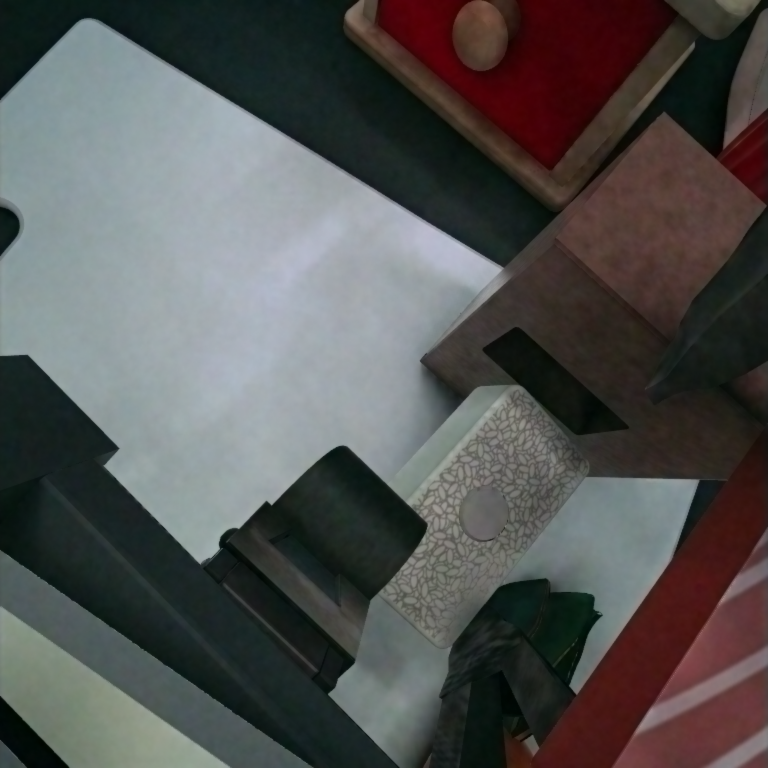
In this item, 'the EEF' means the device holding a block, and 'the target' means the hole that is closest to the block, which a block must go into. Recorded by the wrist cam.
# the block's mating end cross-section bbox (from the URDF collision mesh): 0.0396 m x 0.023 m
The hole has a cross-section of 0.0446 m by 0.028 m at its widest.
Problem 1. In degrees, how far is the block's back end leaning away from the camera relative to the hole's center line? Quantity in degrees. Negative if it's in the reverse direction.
1
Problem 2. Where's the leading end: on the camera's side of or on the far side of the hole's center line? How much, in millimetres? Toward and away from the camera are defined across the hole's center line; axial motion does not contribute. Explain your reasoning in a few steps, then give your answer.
Leading end at (535, 422), hole at (549, 385)
Gap along the axis ≈ 8.9 mm
Pushed straight in, it lands at (550, 402)
Its miss has a component of 13.2 px away from the camera
Scale that way ≈ 1.36 px/mm
Offset = 13.2 / 1.36 = 9.7 mm
=> Far side, 9.7 mm
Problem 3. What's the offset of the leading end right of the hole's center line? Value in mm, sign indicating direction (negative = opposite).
3.4
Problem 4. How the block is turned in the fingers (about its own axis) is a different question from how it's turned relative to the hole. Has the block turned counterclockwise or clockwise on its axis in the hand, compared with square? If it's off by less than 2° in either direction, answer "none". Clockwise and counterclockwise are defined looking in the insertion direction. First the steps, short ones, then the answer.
Across its leading end, its midline runs from (500, 382) to (569, 460)
Square in the fingers, that would run from (494, 383) to (576, 460)
So it's rolled about 11° clockwise
=> Clockwise
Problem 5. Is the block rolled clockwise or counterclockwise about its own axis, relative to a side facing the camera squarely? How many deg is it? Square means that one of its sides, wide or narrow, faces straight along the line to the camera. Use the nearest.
Clockwise, 28°
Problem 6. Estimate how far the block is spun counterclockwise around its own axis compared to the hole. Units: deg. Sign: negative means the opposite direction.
-11
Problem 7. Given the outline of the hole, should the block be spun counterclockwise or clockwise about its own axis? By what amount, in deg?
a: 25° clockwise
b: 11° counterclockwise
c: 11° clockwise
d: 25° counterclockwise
b
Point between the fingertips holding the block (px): (422, 552)
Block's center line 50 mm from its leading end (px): (438, 541)
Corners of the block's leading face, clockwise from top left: (482, 383), (520, 380), (594, 464), (548, 456)
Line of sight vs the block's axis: 68°
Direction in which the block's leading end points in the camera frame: [0.67, -0.71, 0.23]
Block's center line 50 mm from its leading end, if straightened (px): (442, 544)
